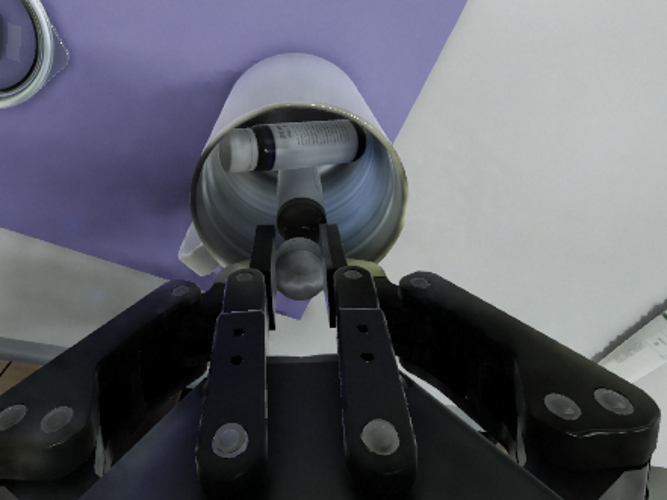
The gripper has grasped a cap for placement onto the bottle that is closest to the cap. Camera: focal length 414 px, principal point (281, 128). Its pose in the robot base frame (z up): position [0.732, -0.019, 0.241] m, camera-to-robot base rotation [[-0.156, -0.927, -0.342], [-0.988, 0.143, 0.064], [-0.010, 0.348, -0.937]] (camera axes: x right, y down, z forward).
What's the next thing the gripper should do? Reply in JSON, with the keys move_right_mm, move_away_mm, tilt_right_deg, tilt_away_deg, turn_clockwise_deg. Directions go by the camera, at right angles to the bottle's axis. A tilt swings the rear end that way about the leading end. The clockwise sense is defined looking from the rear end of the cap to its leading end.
{"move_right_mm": 1.9, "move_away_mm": -2.8, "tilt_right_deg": 0, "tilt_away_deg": 15, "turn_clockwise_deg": 0}

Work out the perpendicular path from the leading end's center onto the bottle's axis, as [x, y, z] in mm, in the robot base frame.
[2.6, -2.1, 0.0]

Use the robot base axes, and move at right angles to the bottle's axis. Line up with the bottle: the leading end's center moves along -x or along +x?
+x

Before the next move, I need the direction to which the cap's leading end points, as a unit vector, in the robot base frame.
[-0.26, 0.02, -0.97]

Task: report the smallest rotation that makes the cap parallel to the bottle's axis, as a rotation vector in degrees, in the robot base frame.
[-1, -15, 0]

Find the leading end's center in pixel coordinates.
(299, 261)

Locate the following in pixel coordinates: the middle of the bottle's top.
(302, 236)

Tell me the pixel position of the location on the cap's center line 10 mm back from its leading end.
(299, 272)

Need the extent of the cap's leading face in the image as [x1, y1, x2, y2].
[274, 237, 325, 286]

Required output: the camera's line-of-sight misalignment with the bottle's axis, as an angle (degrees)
35

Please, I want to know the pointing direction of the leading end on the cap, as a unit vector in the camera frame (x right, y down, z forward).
[0.03, -0.09, 1.00]

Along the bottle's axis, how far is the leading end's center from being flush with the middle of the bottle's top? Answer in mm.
13.7 mm
